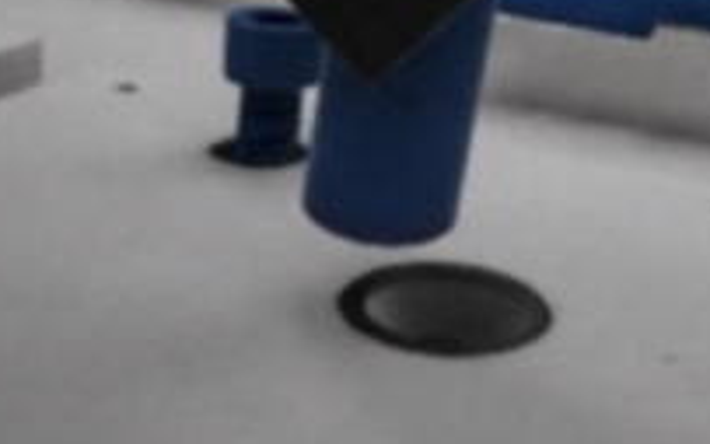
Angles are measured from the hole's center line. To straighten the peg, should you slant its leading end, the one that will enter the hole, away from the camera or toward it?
toward
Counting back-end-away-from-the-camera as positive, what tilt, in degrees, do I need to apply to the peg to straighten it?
5 degrees
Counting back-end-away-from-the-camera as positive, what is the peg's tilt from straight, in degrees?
-5 degrees
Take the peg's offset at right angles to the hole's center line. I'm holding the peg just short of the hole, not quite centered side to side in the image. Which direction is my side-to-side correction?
Rightward.
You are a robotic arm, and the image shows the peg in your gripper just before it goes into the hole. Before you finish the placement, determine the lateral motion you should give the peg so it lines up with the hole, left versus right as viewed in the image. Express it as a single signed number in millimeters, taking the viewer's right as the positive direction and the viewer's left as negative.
+7.9 mm
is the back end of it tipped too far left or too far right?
right
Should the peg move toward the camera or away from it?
toward
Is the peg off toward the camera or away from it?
away
